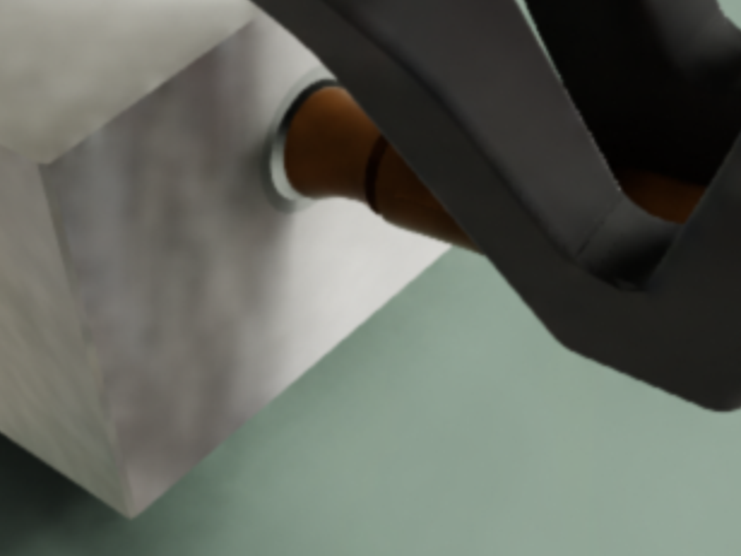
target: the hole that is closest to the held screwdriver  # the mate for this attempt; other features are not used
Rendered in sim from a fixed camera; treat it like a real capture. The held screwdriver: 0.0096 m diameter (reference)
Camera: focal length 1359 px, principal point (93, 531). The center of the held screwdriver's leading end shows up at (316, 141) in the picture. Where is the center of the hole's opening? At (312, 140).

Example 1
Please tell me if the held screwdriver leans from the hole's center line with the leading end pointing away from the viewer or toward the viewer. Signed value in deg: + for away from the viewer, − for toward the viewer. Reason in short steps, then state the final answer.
If it were straight, the held screwdriver would be seen about 55° from end-on
It's seen about 52° from end-on
Its back end leans 55 - 52 = 3° toward the viewer, so its leading end points away from the viewer
So: 3

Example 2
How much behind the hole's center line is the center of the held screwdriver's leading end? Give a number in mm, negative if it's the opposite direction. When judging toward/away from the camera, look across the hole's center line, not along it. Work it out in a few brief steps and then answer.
Leading end at (316, 141), hole at (312, 140)
Gap along the axis ≈ 4.1 mm
Pushed straight in, it lands at (281, 127)
Its miss has a component of 32.9 px toward the viewer
Scale that way ≈ 6.38 px/mm
Offset = 32.9 / 6.38 = 5.2 mm
So: -5.2

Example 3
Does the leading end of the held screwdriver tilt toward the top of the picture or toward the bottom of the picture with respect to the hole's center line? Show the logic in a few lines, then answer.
Leading end at (316, 141)
10 mm back along its center line: (407, 168)
If it were straight, that would be at (408, 177)
The difference has a component of 8.3 px toward the top of the picture
At about 12.65 px/mm, that's 8.3 / 12.65 = 0.7 mm
Its back end leans asin(0.7 / 10) = 4° that way, so its leading end points toward the bottom of the picture
So: Down

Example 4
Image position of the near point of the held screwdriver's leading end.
(284, 128)

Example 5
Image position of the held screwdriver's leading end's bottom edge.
(297, 194)

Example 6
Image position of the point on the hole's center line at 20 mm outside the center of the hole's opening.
(493, 212)

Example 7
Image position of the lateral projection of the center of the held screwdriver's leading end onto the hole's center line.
(346, 153)
